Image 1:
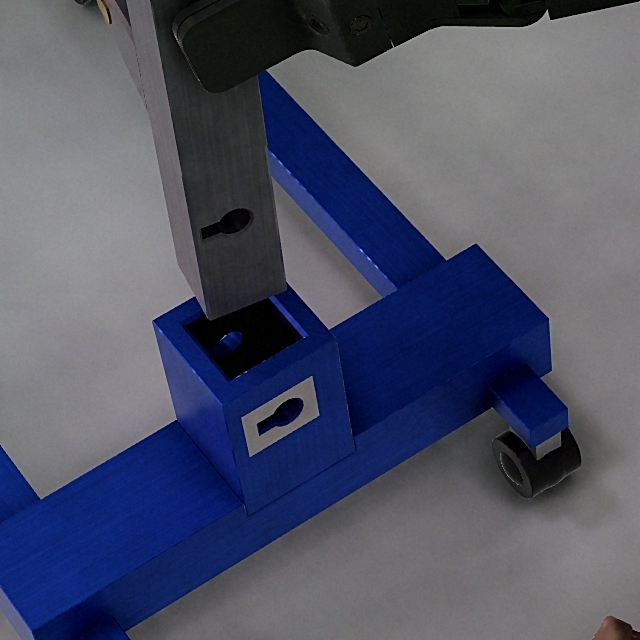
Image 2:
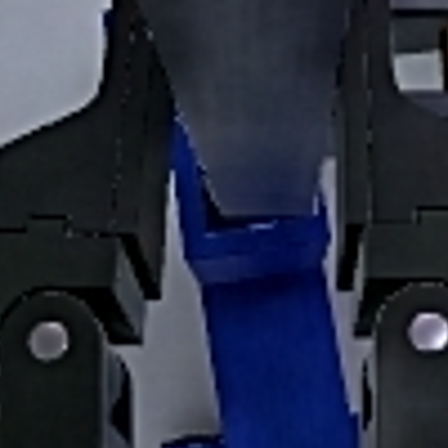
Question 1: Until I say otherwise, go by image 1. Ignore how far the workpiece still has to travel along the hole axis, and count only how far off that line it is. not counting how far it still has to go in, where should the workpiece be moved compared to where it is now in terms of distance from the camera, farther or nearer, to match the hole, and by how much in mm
nearer, 4.8 mm
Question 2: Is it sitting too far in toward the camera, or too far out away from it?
Too far out away from it
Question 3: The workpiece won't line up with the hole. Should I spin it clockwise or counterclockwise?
Spin it 9° counterclockwise.
